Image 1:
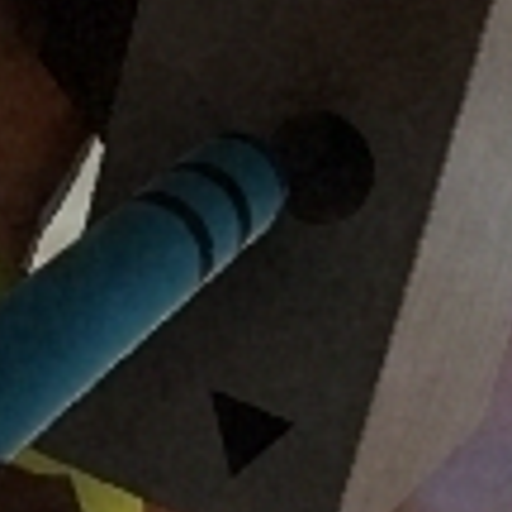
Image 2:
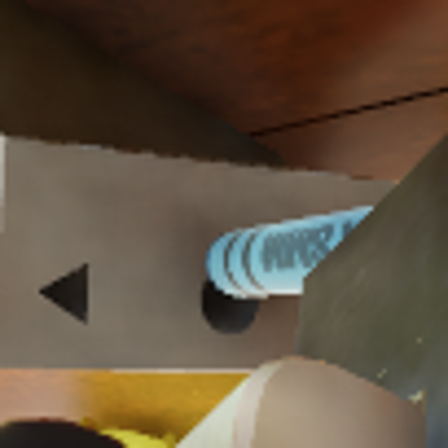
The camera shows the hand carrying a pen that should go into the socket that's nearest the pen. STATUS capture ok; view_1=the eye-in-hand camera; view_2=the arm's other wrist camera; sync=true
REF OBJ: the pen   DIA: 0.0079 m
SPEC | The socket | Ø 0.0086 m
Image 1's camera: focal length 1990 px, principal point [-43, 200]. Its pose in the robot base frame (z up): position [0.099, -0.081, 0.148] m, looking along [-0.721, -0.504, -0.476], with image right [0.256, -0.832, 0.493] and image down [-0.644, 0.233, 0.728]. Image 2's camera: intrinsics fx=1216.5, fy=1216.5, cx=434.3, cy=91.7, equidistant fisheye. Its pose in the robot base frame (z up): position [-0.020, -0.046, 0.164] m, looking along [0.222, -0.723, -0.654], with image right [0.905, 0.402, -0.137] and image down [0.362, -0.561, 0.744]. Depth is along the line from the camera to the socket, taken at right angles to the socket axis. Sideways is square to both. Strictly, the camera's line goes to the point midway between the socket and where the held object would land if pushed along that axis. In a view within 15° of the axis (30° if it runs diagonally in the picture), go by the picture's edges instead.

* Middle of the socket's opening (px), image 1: [318, 168]
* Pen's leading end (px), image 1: [242, 178]
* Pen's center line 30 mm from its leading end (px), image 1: [46, 341]
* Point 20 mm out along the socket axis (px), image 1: [214, 216]
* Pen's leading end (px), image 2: [233, 264]
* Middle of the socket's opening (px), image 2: [230, 300]
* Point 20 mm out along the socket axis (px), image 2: [322, 298]
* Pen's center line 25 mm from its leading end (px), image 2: [316, 255]
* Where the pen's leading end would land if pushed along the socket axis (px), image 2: [218, 265]
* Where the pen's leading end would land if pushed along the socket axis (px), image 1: [259, 170]
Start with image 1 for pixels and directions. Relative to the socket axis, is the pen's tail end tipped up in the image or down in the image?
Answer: Down
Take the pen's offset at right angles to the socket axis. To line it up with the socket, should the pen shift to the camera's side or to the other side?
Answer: the camera's side
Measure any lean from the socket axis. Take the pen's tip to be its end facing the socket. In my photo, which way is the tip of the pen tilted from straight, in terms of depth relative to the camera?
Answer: Toward the camera
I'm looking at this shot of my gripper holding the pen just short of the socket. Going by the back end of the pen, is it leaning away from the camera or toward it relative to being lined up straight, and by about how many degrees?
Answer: Away from the camera, 7.1°
